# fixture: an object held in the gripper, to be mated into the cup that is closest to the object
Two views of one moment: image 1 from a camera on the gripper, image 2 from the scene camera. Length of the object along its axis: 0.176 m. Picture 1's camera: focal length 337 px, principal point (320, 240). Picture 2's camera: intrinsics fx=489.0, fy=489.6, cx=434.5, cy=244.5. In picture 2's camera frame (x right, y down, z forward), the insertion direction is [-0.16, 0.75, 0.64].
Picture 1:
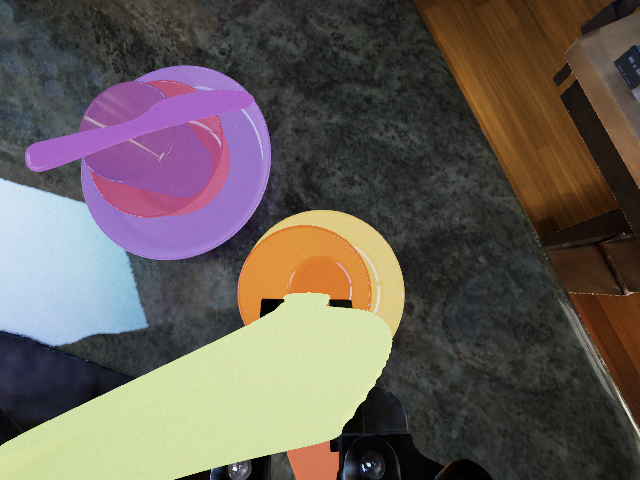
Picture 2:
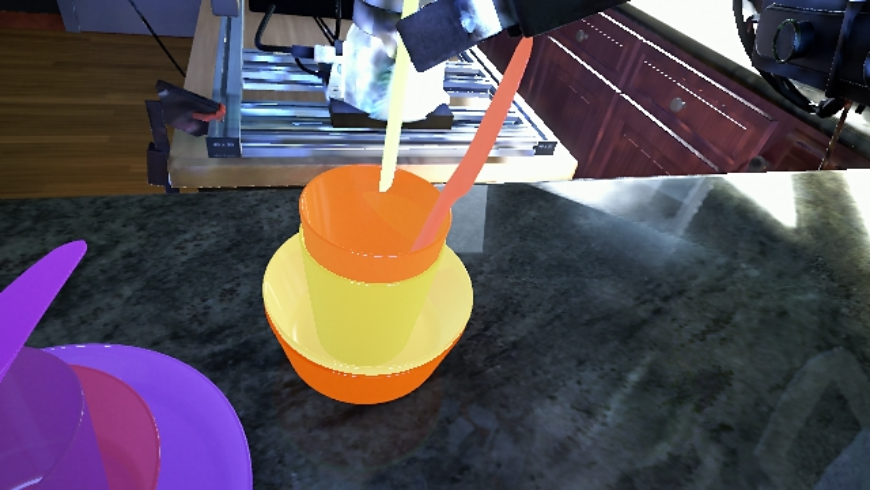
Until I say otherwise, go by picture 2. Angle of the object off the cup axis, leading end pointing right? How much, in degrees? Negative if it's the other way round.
-1
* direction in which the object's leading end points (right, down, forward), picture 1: [-0.01, 0.13, 0.99]
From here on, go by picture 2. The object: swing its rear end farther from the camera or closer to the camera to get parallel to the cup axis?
closer
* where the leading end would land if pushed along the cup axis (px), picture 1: (310, 295)
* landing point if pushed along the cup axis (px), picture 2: (382, 201)
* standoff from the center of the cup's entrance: 7 mm
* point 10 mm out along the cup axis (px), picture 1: (299, 292)
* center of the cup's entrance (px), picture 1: (302, 292)
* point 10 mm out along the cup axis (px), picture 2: (379, 189)
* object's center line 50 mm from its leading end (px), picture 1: (305, 300)
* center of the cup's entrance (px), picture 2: (377, 205)
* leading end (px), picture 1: (308, 295)
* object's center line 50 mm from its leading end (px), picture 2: (396, 90)
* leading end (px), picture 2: (383, 190)
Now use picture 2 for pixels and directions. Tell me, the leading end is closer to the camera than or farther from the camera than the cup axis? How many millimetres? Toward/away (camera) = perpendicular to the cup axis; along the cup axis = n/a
farther, 4 mm
